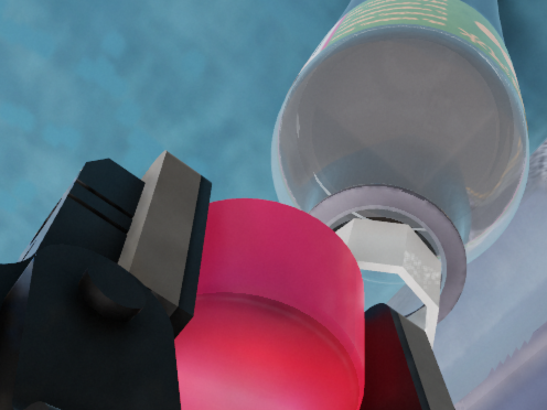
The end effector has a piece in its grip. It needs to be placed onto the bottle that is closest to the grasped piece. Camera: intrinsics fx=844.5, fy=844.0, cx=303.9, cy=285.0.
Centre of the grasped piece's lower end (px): [252, 294]
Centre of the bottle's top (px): [366, 323]
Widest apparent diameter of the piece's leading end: 223 px
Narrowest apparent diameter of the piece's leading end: 176 px
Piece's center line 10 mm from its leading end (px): [244, 342]
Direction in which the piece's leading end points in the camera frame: [0.06, -0.60, 0.80]
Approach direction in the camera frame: [0.16, -0.48, 0.86]
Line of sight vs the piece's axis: 37.9°
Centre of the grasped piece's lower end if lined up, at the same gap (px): [349, 408]
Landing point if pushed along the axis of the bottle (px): [284, 221]
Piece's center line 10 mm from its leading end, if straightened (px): [235, 333]
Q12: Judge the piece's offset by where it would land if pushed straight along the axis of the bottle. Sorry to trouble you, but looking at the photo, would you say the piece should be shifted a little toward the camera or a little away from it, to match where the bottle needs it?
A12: away
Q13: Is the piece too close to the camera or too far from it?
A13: Too close
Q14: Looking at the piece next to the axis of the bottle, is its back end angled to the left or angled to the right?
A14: Right
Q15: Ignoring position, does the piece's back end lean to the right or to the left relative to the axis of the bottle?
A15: Right
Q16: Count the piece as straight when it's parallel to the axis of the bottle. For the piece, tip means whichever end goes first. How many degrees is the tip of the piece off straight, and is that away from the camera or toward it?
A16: 5.9°, toward the camera
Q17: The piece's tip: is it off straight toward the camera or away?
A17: Toward, by 5.9°.
